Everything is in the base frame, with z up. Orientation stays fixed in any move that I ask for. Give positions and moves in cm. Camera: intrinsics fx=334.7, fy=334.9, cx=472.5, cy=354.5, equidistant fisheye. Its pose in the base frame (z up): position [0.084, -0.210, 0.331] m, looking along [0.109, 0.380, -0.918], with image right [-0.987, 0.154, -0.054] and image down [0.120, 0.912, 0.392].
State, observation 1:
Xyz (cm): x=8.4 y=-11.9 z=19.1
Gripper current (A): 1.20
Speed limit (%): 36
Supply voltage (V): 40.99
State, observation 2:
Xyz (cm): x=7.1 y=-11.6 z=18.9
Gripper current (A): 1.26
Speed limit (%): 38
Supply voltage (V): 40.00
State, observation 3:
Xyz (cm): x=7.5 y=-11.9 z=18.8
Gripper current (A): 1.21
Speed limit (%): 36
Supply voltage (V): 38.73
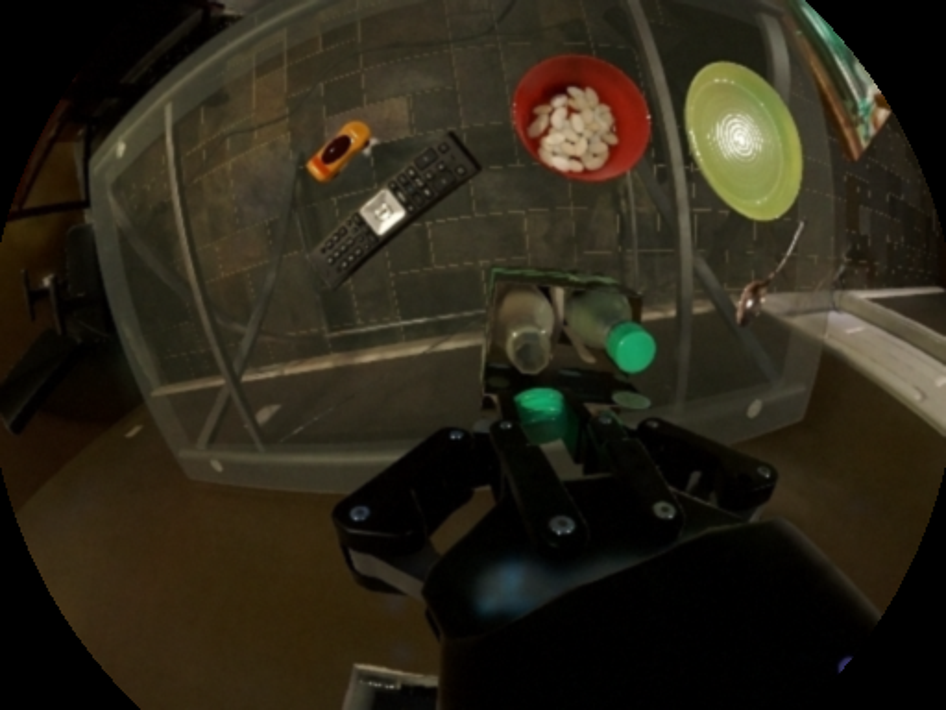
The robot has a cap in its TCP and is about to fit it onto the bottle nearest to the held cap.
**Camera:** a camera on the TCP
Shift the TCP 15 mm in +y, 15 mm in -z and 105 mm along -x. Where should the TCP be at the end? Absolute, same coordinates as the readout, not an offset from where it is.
x=-3.0 y=-10.4 z=17.3

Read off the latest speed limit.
36%

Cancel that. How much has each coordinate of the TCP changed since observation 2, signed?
x=0.4 y=-0.3 z=-0.1
